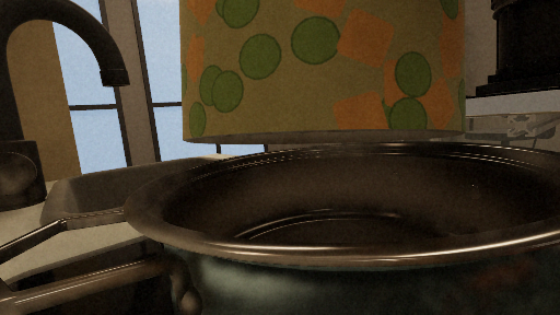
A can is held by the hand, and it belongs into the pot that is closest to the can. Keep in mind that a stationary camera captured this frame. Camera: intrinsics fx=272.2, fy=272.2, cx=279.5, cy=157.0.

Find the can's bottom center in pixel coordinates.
(315, 140)
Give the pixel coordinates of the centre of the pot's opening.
(334, 163)
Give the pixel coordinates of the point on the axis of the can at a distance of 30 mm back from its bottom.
(313, 24)
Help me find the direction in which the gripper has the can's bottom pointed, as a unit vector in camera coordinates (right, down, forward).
[0.02, 1.00, 0.02]
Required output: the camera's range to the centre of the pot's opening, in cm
7.5 cm
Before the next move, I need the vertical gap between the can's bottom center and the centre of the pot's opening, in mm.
6.6 mm
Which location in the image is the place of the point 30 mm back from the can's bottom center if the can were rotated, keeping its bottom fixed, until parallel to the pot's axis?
(305, 19)
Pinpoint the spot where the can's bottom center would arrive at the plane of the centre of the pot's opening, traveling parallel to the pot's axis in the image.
(316, 165)
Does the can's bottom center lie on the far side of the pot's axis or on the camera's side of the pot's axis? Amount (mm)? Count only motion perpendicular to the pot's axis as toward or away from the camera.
camera's side, 2.2 mm
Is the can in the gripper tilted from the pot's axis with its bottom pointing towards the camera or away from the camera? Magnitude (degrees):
towards, 7 degrees
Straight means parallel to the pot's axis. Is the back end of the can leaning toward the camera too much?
No
